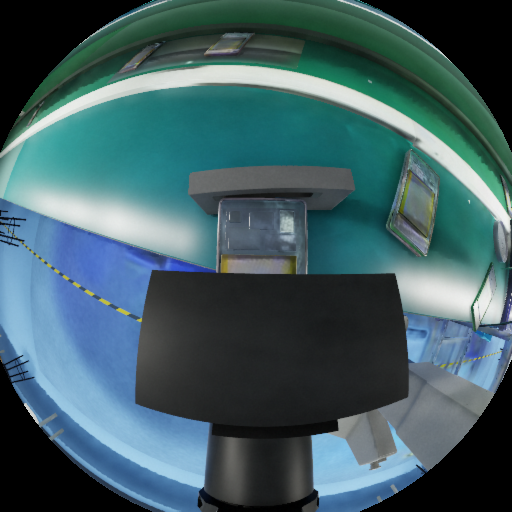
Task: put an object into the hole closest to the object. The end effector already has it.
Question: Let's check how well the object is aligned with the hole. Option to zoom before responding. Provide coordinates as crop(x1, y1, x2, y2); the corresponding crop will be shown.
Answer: crop(180, 120, 360, 300)
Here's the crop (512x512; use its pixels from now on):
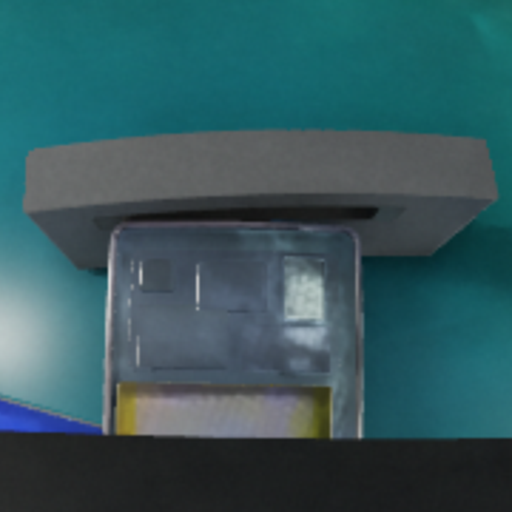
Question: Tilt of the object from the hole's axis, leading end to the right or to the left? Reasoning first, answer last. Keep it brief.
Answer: Leading end at [236, 224]
50 mm back along its center line: [234, 378]
If it were straight, that would be at [245, 378]
The difference has a component of 11.9 px to the left
At about 3.24 px/mm, that's 11.9 / 3.24 = 3.7 mm
Its rear end leans asin(3.7 / 50) = 4° that way, so its leading end points to the right
Answer: Right
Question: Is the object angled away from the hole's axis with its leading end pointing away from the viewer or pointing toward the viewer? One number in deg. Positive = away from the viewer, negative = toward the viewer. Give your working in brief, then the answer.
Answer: If it were straight, the object would be seen about 69° from end-on
It's seen about 71° from end-on
Its rear end leans 71 - 69 = 2° away from the viewer, so its leading end points toward the viewer
Answer: -2
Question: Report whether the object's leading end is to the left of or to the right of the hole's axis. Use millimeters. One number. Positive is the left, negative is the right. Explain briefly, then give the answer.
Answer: Leading end at [236, 224], hole at [251, 215]
Gap along the axis ≈ 2.9 mm
Pushed straight in, it lands at [236, 215]
Its miss has a component of 15.4 px to the left
Scale that way ≈ 3.08 px/mm
Offset = 15.4 / 3.08 = 5.0 mm
Answer: 5.0
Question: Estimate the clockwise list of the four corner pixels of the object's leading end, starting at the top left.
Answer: [117, 220], [355, 225], [350, 232], [121, 227]
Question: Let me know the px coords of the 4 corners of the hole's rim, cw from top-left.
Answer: [120, 216], [380, 207], [371, 219], [126, 228]
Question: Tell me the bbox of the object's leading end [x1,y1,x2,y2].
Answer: [117, 220, 355, 232]
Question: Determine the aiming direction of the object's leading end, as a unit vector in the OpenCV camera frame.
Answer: [0.02, -1.00, 0.03]
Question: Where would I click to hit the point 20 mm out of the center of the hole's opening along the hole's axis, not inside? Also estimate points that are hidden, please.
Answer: [255, 273]
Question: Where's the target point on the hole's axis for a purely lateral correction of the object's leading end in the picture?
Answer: [252, 223]
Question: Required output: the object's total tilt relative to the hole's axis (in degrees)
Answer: 5
